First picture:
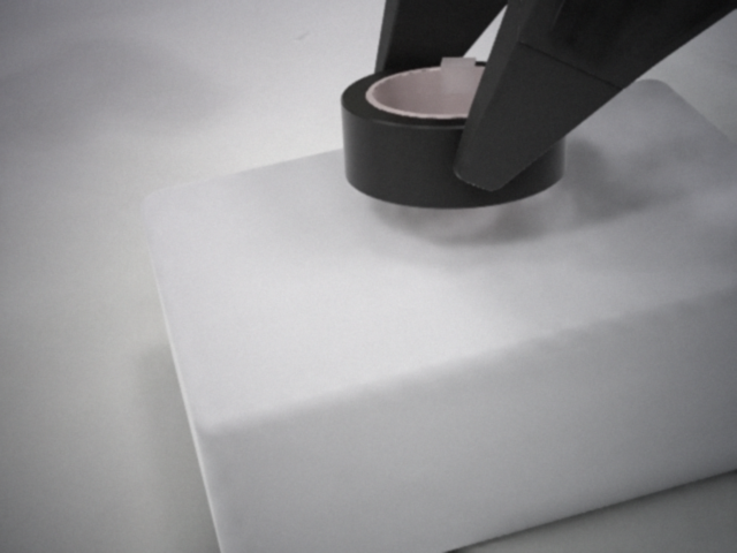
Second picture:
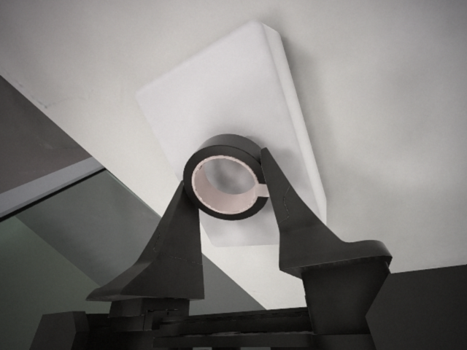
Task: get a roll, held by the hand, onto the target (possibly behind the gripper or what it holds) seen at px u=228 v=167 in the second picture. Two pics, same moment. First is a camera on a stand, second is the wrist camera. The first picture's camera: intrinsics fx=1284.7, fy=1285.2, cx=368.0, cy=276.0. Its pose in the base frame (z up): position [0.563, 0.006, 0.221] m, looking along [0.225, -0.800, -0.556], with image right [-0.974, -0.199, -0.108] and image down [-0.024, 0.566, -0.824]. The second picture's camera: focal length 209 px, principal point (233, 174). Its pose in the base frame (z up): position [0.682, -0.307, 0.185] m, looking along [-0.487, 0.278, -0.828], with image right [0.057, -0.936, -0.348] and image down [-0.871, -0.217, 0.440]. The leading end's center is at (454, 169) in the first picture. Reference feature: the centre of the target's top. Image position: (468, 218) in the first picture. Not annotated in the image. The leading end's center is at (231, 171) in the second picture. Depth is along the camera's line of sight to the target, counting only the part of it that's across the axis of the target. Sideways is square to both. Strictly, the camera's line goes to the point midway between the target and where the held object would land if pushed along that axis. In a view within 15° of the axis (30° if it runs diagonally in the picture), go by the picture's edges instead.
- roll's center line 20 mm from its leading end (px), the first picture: (453, 90)
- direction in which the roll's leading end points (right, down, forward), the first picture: [0.05, 0.91, 0.42]
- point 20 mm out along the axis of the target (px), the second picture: (217, 180)
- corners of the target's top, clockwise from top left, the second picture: (131, 93), (256, 17), (326, 243), (213, 248)
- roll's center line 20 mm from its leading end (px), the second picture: (224, 187)
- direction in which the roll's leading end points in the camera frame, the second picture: [0.19, -0.49, 0.85]
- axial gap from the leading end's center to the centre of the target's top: 10.2 mm
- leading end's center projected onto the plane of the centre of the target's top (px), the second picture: (236, 165)
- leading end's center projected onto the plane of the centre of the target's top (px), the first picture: (457, 205)
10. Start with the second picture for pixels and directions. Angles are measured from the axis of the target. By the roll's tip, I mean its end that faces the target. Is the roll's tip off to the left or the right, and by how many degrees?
The left, 9°
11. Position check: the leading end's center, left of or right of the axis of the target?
right
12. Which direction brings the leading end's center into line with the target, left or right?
left
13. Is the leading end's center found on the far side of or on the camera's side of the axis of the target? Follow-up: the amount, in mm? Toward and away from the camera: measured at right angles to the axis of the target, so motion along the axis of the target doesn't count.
camera's side, 6.2 mm
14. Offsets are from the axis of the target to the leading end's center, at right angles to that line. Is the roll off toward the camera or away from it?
toward
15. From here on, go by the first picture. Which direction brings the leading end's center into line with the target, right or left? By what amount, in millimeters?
right, 2.4 mm
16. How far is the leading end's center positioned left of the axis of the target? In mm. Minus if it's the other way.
2.4
